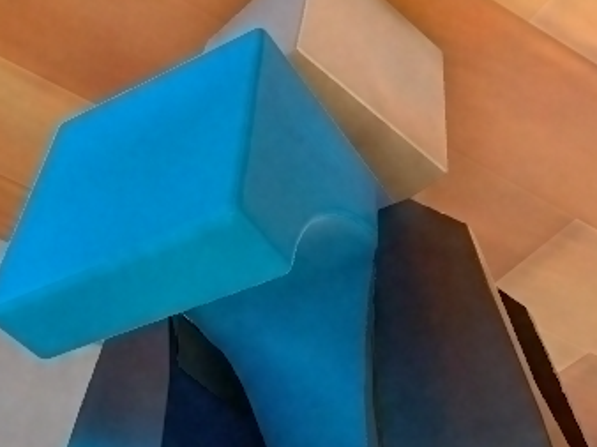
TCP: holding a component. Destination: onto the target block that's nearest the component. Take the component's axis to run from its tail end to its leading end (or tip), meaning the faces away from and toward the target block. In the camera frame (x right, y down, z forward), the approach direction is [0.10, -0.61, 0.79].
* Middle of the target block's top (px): [303, 167]
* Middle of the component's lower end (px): [291, 229]
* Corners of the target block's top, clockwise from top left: [159, 159], [296, 44], [452, 175], [309, 265]
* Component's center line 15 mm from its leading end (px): [283, 323]
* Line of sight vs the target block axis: 43°
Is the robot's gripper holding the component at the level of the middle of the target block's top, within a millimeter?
No
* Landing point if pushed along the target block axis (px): [299, 181]
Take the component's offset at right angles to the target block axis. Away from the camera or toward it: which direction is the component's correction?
Toward the camera.
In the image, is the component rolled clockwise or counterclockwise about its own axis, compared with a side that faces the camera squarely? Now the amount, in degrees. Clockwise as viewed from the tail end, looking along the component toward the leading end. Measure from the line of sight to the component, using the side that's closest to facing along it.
35° counterclockwise
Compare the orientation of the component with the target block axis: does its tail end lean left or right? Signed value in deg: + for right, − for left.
3
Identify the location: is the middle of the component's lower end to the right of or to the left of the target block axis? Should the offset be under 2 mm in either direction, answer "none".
none
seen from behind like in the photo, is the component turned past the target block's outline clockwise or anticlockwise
clockwise
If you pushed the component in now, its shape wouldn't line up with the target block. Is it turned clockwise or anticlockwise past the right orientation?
It's turned clockwise past it.
